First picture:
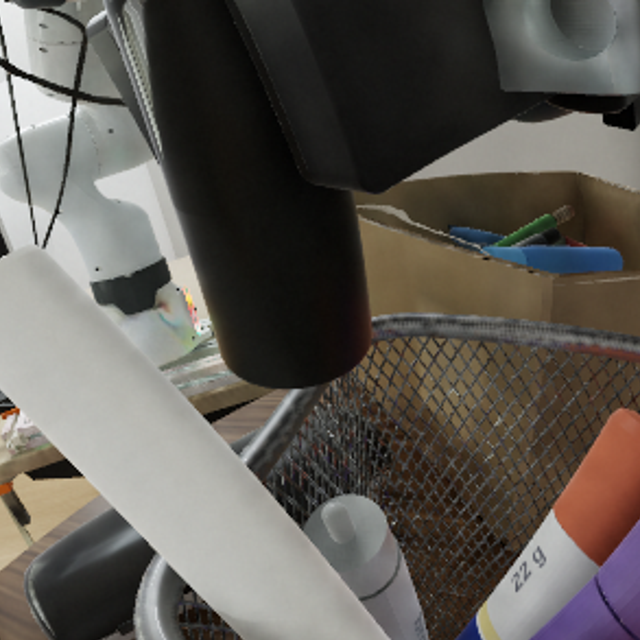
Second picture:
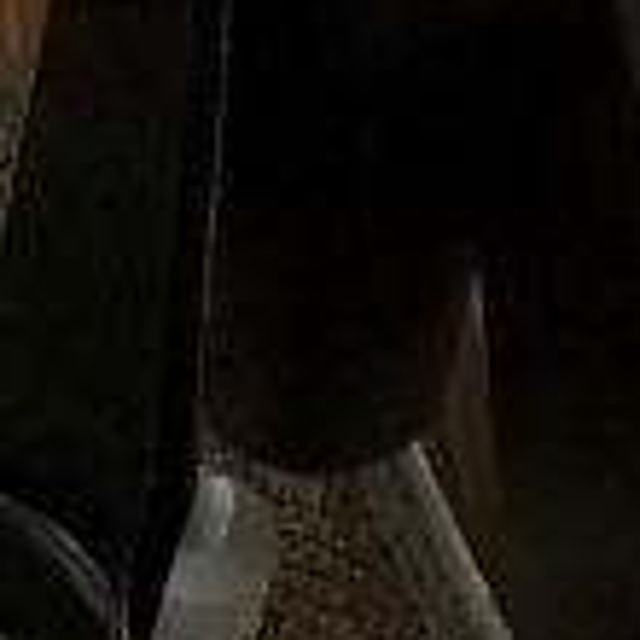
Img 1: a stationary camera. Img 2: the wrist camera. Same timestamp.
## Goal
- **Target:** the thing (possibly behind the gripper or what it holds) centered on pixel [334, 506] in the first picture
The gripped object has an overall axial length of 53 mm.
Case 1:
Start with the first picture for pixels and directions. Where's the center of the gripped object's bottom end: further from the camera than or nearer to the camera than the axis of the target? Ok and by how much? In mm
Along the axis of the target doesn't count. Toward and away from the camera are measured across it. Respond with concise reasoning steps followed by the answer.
The first picture: bottom at (295, 337), target at (334, 506)
The second picture: bottom at (313, 350), target at (213, 493)
Let g be the gap along the axis, d the offset away from the first picture's camera, and s the offset to the right in the first picture
s ≈ -1.9 mm
In the first picture it looks 20.5 mm out along the axis: 0.76 g + 0.65 d + 0.01 s = 20.5
In the second picture it looks -1.2 mm across the axis (right is positive): 1.0 d - 0.06 s = -1.2
Solving: g = 28.1 mm, d = -1.3 mm
Final answer: 1.3 mm nearer

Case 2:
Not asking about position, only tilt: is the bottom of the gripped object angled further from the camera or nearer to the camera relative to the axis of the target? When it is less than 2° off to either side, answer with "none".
further
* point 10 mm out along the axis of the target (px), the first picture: (328, 451)
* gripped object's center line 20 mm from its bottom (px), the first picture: (260, 184)
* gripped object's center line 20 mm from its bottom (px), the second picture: (340, 163)
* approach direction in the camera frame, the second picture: [-0.31, 0.52, 0.80]
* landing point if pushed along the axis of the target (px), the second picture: (217, 467)
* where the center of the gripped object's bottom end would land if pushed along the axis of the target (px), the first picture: (322, 513)
